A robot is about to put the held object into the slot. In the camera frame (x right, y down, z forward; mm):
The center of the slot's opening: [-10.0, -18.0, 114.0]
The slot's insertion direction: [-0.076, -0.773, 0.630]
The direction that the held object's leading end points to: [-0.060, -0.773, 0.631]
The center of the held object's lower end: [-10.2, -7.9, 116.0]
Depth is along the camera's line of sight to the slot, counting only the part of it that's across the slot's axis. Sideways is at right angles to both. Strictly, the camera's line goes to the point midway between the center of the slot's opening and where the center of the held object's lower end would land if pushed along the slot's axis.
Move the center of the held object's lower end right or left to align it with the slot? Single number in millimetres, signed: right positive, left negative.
0.3
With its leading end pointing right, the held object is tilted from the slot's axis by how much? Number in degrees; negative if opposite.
1
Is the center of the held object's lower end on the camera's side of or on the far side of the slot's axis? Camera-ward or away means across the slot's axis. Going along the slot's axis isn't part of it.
far side
